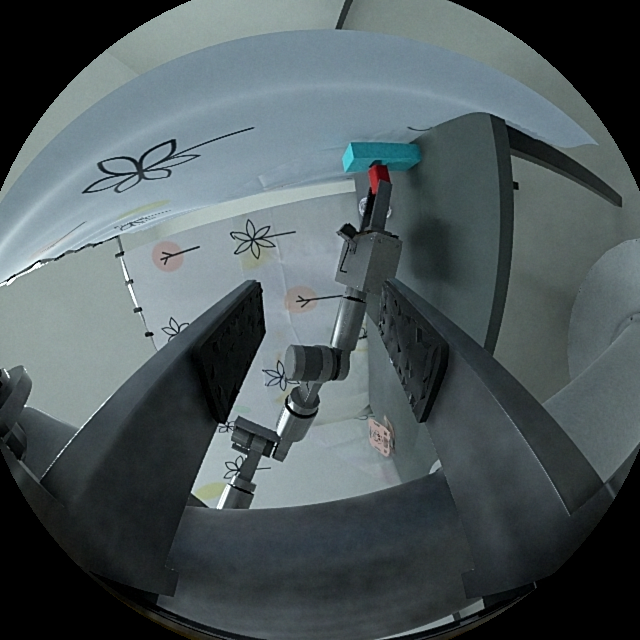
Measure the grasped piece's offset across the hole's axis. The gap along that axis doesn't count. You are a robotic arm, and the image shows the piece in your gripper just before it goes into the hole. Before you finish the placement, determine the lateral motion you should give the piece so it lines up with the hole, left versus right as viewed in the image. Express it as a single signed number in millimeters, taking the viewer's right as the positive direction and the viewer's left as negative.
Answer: +4.1 mm
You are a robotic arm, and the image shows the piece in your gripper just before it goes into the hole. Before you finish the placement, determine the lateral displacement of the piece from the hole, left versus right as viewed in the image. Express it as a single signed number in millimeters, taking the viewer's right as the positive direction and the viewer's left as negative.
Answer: -4.1 mm
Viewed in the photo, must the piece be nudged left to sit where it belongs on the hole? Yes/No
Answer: No
